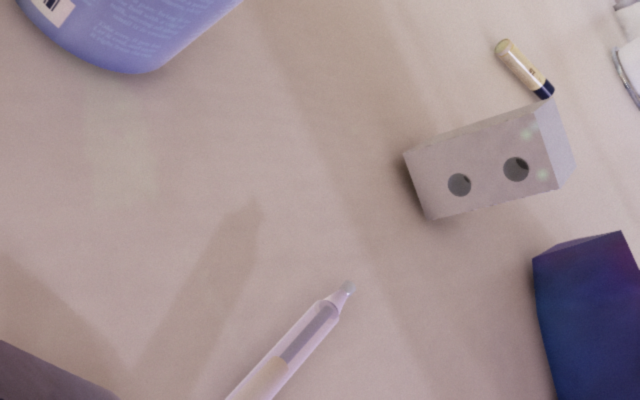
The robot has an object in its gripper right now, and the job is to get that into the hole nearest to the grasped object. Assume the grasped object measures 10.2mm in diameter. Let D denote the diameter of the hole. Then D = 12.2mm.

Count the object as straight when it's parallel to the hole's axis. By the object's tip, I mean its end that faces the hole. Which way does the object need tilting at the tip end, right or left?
Left
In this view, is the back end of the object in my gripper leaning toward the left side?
Yes
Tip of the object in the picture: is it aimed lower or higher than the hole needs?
higher
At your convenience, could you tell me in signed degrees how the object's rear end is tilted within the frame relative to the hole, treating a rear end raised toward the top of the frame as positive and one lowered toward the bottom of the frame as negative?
-11.5°
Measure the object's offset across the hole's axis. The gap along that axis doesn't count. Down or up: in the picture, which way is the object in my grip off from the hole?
down
